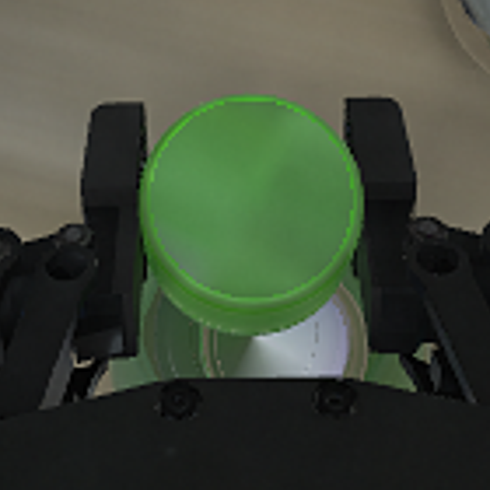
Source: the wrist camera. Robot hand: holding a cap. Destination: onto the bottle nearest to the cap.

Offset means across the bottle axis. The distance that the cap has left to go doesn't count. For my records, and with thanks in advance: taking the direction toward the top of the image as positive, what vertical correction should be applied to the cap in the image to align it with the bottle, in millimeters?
-15.9 mm
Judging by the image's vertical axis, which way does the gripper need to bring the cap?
Down
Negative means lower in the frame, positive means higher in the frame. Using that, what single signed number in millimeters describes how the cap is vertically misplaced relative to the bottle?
+15.9 mm
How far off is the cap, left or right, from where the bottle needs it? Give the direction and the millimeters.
6.0 mm left
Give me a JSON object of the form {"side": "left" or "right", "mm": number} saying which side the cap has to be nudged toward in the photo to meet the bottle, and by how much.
{"side": "right", "mm": 6.0}
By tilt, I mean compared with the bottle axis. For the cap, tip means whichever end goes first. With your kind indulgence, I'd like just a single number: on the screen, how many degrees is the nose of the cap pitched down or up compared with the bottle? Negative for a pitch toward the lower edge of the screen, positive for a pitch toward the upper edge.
-9°
